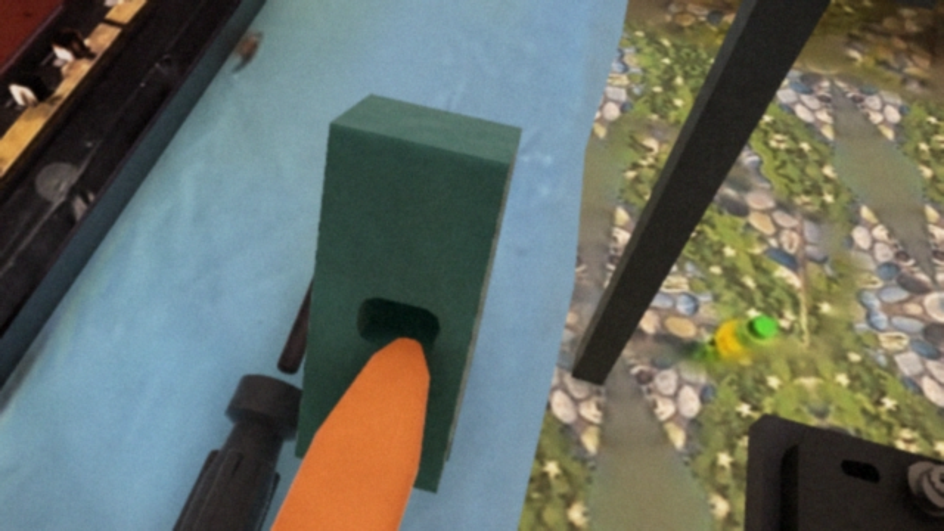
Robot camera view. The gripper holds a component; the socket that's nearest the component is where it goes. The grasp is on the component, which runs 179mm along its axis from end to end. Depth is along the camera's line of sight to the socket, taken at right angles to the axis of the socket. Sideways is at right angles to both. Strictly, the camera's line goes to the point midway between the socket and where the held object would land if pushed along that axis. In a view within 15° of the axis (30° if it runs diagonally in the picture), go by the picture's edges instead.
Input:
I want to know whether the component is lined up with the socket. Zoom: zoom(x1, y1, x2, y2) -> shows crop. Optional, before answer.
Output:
zoom(320, 201, 650, 531)
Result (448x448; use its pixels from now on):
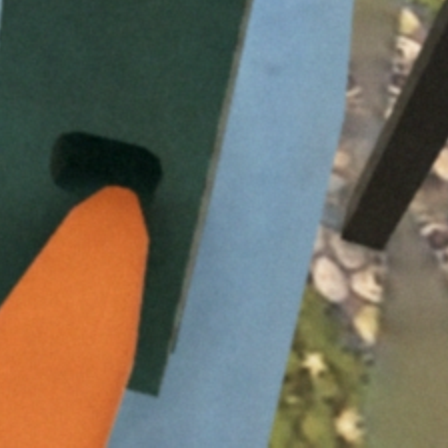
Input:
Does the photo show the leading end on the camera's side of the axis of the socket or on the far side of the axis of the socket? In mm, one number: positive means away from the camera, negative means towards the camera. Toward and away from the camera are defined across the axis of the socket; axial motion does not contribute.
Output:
+3.3
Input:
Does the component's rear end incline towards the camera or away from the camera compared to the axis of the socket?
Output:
Away
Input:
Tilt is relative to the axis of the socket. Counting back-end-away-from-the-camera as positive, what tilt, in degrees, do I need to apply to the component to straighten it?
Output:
-5 degrees
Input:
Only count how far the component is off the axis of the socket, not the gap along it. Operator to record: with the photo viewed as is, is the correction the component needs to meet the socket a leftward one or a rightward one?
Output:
Leftward
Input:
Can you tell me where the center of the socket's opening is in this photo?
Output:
(105, 170)
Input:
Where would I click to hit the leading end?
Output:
(119, 201)
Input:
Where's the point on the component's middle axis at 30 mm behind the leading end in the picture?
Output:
(58, 354)
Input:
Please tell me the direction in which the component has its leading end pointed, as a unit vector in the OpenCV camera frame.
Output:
[0.16, -0.49, 0.86]
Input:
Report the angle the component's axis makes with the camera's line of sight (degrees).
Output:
39 deg
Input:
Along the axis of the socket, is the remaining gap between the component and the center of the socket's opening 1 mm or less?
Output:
Yes
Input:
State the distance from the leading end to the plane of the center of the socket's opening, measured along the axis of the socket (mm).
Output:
0.6 mm
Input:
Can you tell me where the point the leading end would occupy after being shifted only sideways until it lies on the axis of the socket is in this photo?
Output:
(104, 172)
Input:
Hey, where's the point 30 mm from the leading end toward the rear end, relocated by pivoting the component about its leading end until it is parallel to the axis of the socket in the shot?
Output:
(60, 335)
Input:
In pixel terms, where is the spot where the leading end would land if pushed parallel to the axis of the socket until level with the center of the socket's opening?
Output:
(120, 199)
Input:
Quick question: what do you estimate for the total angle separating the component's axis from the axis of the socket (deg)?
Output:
6 deg
